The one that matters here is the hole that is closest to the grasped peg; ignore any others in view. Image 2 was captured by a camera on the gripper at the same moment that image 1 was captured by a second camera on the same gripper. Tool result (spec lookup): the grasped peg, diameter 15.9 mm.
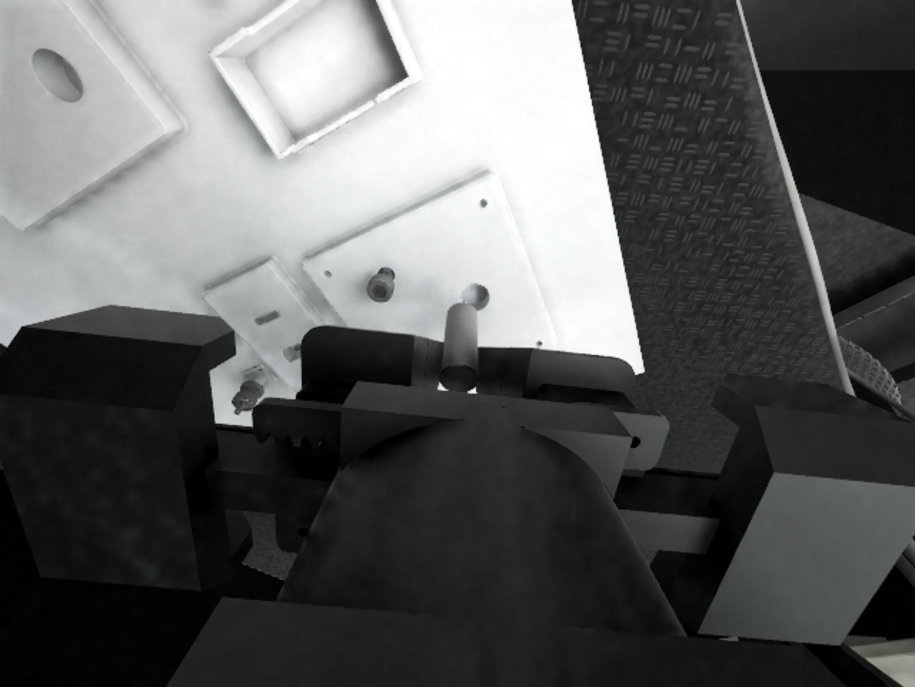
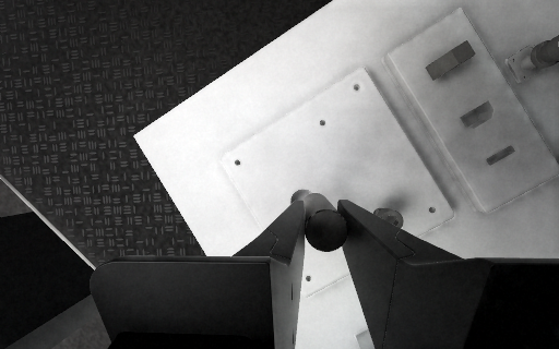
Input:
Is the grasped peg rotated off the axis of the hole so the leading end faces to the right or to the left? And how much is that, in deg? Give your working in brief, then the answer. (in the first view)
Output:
Leading end at [462, 315]
30 mm back along its center line: [460, 351]
If it were straight, that would be at [461, 351]
The difference has a component of 1.1 px to the left
At about 2.22 px/mm, that's 1.1 / 2.22 = 0.5 mm
Its back end leans asin(0.5 / 30) = 1° that way, so its leading end points to the right
Answer: right, 1°

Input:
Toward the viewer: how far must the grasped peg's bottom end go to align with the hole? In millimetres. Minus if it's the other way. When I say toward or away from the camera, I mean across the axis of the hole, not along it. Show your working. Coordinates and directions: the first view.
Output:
Leading end at [462, 315], hole at [473, 297]
Gap along the axis ≈ 18.5 mm
Pushed straight in, it lands at [462, 297]
Its miss has a component of 0.4 px toward the viewer
Scale that way ≈ 1.57 px/mm
Offset = 0.4 / 1.57 = 0.3 mm
Answer: -0.3
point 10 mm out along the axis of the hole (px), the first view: [474, 307]
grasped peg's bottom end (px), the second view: [315, 206]
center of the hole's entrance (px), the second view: [303, 202]
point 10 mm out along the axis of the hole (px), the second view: [304, 205]
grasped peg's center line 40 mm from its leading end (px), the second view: [323, 224]
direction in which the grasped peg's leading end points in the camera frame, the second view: [0.07, -0.05, 1.00]
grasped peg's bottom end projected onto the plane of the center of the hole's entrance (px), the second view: [313, 201]

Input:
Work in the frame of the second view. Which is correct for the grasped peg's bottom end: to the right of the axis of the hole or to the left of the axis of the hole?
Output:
right
